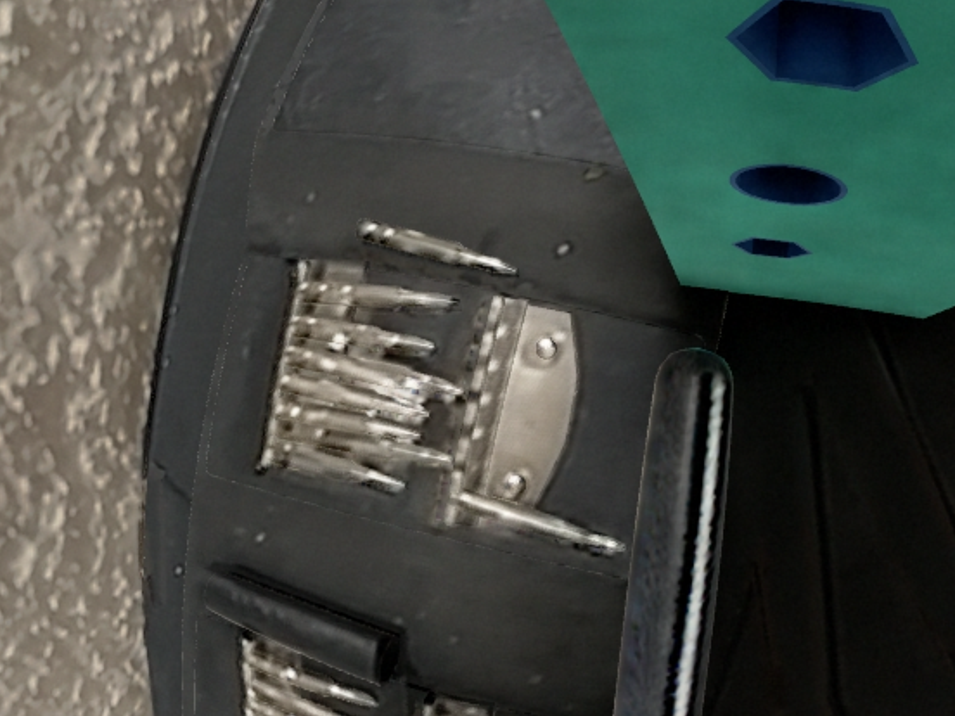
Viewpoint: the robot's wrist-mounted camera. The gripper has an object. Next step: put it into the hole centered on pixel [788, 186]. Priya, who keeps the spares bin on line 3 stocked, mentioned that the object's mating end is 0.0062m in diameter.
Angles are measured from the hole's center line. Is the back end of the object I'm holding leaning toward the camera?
Yes.

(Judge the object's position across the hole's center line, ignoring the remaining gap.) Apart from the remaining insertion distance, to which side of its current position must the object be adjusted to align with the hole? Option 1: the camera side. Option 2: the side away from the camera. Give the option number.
2

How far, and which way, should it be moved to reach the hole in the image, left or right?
5.8 mm right

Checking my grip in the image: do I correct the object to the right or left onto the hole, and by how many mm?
Right, 5.8 mm
